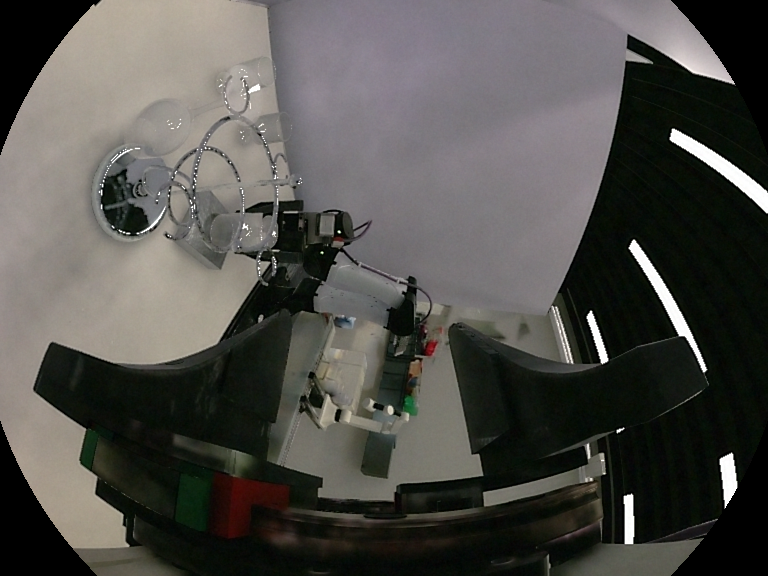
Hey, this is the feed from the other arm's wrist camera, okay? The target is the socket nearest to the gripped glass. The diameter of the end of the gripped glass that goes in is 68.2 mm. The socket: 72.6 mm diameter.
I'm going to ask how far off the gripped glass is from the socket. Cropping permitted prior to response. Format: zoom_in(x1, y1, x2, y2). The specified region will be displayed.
zoom_in(170, 180, 280, 290)
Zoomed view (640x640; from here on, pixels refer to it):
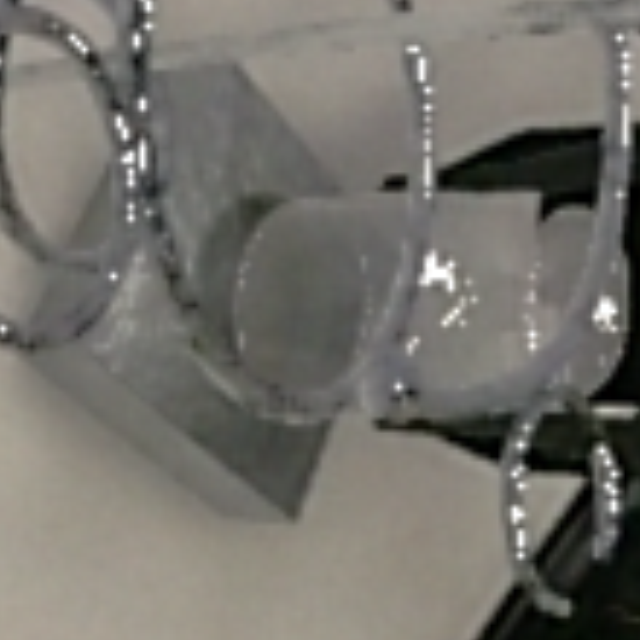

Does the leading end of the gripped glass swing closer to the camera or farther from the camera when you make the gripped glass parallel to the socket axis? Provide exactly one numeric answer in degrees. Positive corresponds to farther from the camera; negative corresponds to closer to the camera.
-1

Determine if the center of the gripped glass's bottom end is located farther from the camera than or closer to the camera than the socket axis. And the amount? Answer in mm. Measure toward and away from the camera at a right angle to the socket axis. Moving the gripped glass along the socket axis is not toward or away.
Unclear from this view: probably between 2 mm closer and 11 mm farther. I'd look again from closer, or from another side.
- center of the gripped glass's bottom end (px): (304, 303)
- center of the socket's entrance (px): (262, 301)
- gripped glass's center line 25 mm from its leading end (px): (359, 302)
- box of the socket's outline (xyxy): [187, 191, 331, 411]
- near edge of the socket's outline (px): (187, 302)
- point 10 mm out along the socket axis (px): (283, 300)
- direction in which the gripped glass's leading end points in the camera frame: [-0.98, -0.09, 0.16]
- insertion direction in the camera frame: [-0.99, -0.09, 0.15]
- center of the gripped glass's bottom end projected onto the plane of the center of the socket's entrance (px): (269, 303)
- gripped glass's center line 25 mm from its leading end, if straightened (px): (360, 302)
